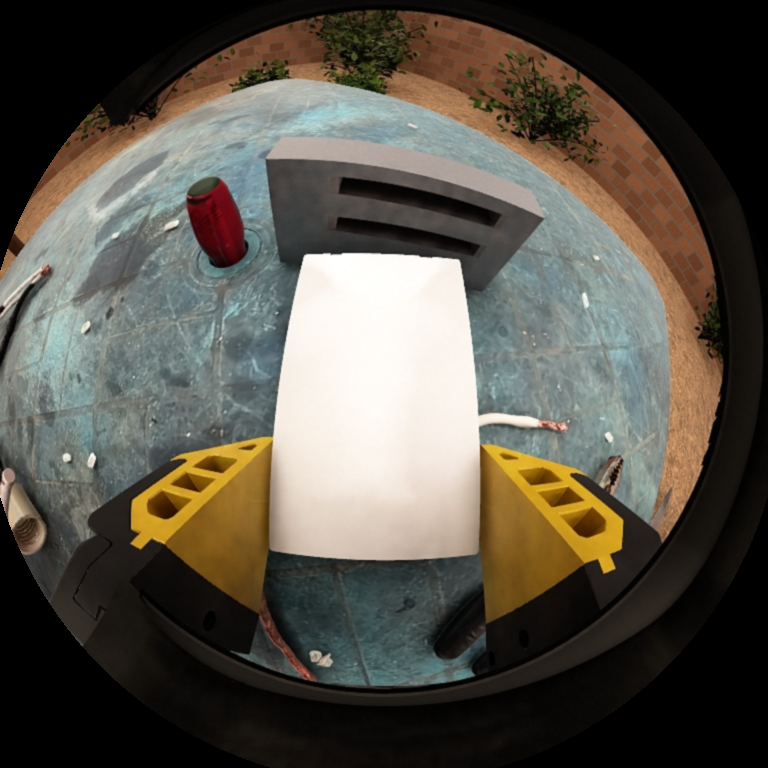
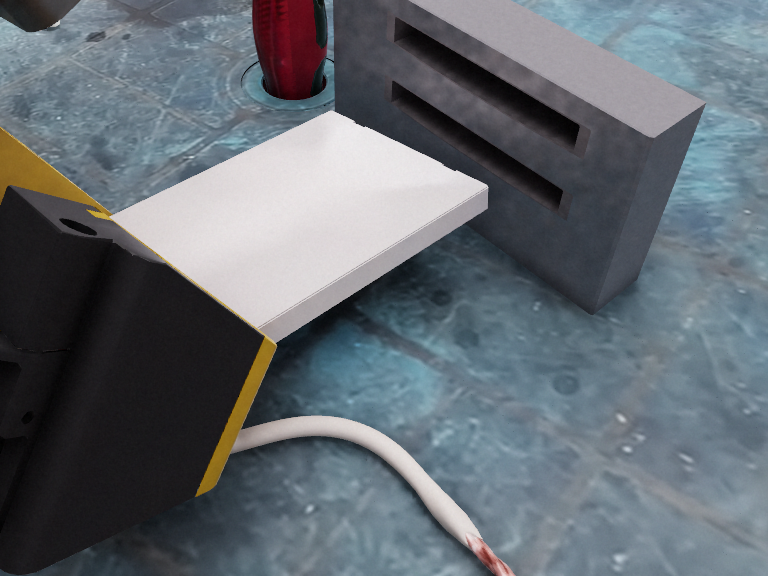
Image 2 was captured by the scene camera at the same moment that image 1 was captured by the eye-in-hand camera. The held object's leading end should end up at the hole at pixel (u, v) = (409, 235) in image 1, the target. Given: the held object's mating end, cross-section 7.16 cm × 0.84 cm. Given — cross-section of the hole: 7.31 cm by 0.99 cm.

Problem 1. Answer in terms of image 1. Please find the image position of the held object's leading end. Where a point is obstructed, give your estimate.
(381, 258)
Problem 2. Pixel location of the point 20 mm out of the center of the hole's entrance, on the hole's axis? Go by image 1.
(410, 264)
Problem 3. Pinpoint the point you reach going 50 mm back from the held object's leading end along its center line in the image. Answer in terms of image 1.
(378, 356)
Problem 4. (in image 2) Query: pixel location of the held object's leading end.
(405, 154)
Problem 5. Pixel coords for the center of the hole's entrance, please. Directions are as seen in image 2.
(470, 144)
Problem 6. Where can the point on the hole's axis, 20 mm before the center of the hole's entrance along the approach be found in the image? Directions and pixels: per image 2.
(424, 170)
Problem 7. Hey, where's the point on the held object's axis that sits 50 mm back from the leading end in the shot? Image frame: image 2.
(281, 222)
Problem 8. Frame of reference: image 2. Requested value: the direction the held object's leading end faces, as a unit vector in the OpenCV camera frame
[0.73, -0.47, 0.50]
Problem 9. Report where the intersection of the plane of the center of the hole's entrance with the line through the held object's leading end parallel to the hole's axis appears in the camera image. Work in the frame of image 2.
(440, 134)
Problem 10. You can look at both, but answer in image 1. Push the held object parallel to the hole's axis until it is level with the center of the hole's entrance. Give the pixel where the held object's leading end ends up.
(383, 235)
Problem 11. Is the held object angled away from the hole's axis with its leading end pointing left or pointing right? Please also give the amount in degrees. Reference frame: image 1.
Left, 1°
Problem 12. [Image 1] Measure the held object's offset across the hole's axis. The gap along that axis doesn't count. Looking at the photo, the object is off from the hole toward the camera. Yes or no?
No
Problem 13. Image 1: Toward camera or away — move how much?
0.9 mm toward the camera.
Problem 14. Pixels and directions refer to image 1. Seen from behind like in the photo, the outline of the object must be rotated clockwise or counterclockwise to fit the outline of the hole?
clockwise
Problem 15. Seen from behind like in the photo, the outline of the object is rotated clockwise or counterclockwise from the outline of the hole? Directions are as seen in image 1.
counterclockwise
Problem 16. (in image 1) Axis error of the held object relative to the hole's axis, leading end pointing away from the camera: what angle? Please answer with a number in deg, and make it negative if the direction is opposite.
1
